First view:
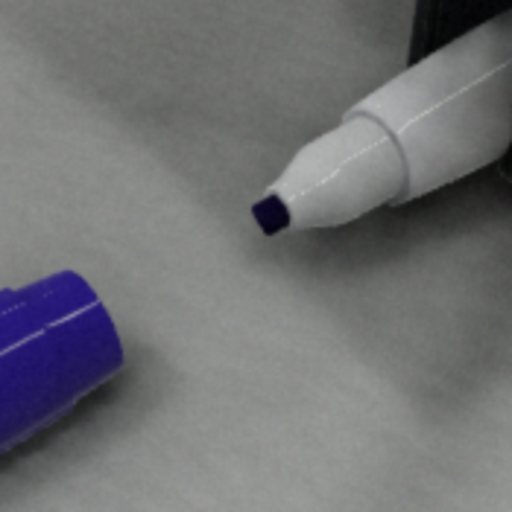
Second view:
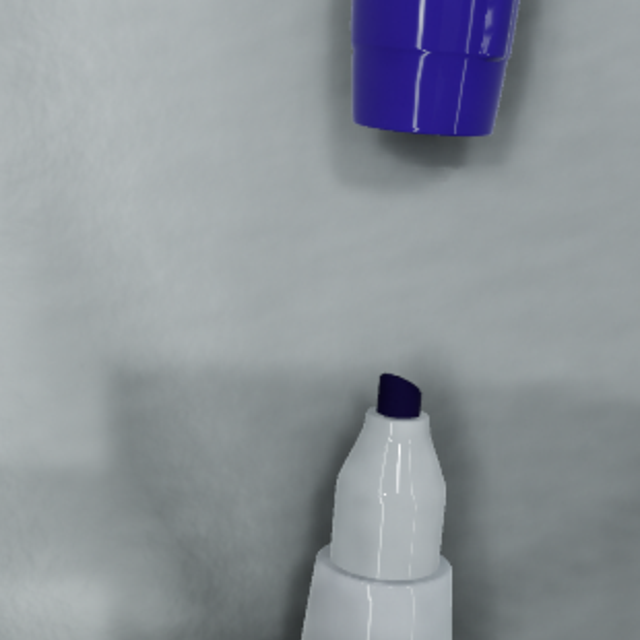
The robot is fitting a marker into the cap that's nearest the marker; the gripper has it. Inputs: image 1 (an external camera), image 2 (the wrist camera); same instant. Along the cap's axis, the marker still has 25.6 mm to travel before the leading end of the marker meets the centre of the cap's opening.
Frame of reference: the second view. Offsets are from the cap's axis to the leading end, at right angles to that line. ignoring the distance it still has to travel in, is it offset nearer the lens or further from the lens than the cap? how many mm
nearer the lens, 2 mm
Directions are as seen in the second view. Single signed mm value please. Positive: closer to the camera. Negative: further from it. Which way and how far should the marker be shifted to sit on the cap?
-2
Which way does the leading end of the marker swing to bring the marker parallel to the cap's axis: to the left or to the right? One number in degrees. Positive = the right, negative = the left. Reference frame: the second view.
0
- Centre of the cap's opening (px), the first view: [92, 320]
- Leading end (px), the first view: [254, 224]
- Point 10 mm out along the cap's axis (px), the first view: [157, 284]
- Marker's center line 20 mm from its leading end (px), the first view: [368, 160]
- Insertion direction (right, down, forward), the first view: [-0.81, 0.47, -0.35]
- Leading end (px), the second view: [396, 372]
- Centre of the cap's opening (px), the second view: [422, 128]
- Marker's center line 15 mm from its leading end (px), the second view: [384, 505]
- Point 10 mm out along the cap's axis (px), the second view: [412, 224]
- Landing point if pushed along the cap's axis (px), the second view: [421, 129]
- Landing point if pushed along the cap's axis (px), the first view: [92, 311]
